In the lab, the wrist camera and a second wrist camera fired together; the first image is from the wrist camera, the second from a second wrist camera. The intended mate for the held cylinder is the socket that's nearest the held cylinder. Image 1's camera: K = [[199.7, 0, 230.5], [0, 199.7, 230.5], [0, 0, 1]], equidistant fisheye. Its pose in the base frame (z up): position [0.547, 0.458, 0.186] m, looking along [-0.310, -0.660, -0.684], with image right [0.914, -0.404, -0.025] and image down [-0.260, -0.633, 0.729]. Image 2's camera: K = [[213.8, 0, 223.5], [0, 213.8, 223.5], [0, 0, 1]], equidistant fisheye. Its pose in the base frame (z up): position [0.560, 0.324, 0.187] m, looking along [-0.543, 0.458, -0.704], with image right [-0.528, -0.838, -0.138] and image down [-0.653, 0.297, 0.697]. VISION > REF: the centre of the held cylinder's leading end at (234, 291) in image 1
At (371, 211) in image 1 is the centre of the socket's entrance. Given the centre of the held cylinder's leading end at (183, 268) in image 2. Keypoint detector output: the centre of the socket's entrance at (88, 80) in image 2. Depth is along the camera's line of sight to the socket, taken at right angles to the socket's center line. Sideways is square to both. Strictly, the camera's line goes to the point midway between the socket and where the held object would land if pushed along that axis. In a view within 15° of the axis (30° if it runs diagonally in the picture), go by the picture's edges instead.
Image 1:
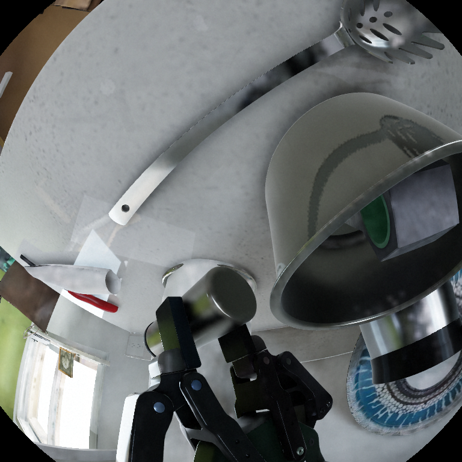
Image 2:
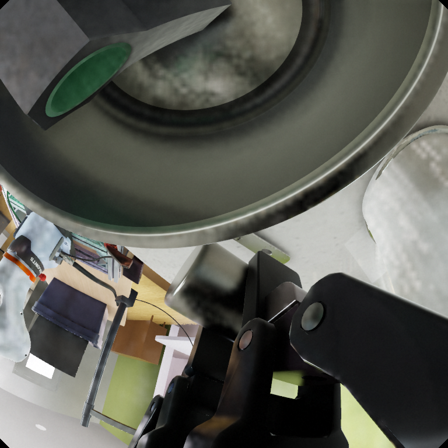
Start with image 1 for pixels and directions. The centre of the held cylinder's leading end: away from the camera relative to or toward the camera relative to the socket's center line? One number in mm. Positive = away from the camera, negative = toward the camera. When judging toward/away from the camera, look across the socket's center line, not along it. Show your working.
Image 1: leading end at (234, 291), socket at (371, 211)
Image 2: leading end at (183, 268), socket at (88, 80)
Let g be the gap along the axis, d the offset away from image 1's camera, and s the offset downward in image 1
s ≈ 21.4 mm
In image 1 it looks 65.0 mm out along the axis: 0.92 g + 0.38 d - 0.04 s = 65.0
In image 2 it looks -18.7 mm across the axis (right is positive): 1.0 d - 0.04 s = -18.7
Solving: g = 79.0 mm, d = -17.8 mm
=> -17.8
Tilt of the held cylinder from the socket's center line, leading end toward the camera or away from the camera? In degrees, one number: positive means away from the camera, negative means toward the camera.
-16
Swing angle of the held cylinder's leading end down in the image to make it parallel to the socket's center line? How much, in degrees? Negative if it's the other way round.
24
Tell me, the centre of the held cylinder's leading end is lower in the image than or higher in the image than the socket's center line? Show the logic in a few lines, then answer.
Leading end at (234, 291), socket at (371, 211)
Gap along the axis ≈ 78.5 mm
Pushed straight in, it lands at (396, 249)
Its miss has a component of 43.7 px down in the image
Scale that way ≈ 2.04 px/mm
Offset = 43.7 / 2.04 = 21.4 mm
=> Lower
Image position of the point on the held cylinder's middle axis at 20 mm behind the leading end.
(210, 309)
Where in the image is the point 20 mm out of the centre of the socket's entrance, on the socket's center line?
(339, 221)
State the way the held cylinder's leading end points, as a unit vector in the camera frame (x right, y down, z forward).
[0.63, -0.65, -0.43]
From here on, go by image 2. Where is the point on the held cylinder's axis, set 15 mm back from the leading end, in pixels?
(215, 289)
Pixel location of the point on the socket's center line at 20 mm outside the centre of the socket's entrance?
(117, 115)
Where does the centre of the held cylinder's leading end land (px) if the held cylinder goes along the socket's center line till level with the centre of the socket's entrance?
(30, 108)
